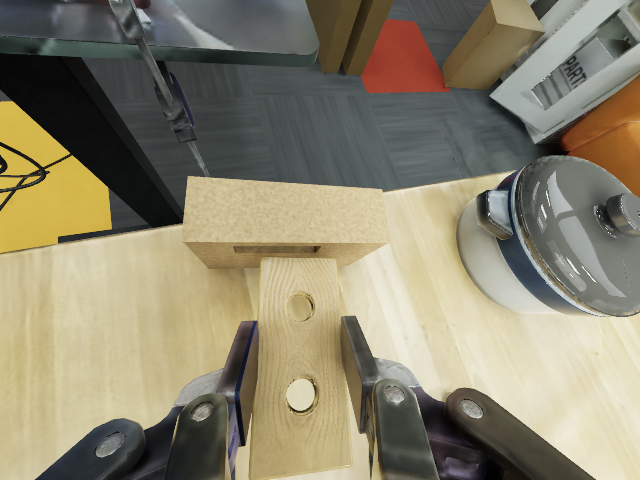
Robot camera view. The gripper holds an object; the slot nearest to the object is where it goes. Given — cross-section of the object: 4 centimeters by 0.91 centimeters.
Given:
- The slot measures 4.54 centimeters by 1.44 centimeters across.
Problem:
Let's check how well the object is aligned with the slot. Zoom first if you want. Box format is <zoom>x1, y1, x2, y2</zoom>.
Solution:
<zoom>150, 150, 480, 480</zoom>
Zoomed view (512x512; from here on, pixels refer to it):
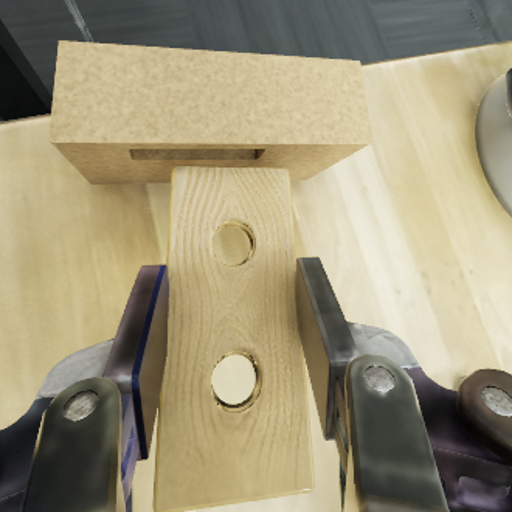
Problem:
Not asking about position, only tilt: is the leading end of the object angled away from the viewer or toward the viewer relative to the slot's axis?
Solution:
away
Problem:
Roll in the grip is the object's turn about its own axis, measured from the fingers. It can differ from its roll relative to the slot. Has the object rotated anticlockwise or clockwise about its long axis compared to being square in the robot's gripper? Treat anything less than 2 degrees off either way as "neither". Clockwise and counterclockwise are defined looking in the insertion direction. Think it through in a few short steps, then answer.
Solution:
Across its leading end, its midline runs from [172, 168] to [285, 170]
Square in the fingers, that would run from [173, 170] to [286, 168]
So it's rolled about 7° clockwise
Answer: clockwise
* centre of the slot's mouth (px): [199, 154]
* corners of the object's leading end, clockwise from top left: [172, 163], [288, 165], [282, 174], [172, 173]
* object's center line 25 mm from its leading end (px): [231, 241]
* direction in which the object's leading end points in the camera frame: [-0.05, -0.90, 0.43]
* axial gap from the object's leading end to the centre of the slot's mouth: 5.5 mm
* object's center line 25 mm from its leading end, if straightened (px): [233, 242]
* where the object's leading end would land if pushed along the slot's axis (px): [230, 154]
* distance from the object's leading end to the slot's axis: 10.9 mm
